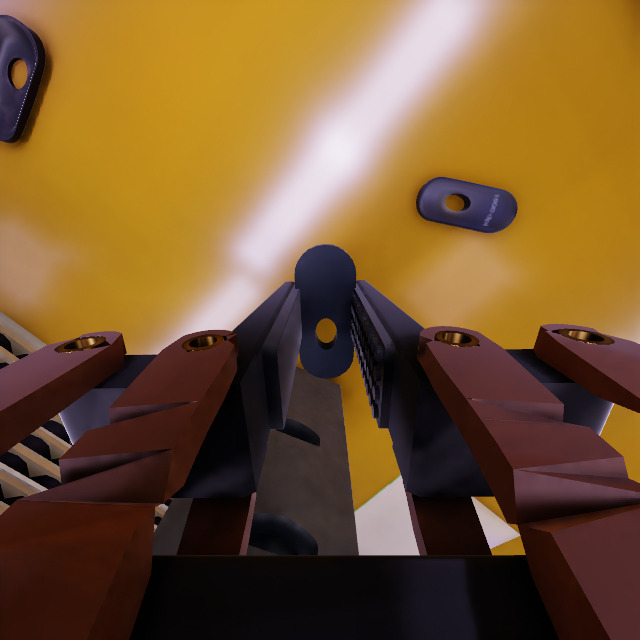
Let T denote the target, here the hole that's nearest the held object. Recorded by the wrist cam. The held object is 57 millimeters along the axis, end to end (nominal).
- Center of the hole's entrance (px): (295, 428)
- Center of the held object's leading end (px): (326, 375)
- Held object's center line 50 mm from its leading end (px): (325, 263)
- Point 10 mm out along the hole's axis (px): (303, 413)
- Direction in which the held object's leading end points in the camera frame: [0.02, 0.93, 0.36]
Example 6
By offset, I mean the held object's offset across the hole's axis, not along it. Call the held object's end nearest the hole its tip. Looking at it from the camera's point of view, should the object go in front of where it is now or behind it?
behind
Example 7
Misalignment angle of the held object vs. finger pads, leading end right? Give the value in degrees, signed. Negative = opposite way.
0
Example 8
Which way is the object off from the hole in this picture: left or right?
right
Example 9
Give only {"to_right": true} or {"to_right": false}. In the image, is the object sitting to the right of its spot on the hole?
{"to_right": true}
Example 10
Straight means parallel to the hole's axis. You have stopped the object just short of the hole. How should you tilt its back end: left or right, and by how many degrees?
Right, 25°
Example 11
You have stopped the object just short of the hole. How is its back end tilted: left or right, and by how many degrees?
Left, 25°
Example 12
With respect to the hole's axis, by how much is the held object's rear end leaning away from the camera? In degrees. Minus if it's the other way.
-10
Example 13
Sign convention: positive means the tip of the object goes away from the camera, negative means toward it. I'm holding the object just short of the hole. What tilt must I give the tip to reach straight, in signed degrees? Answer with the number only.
-10
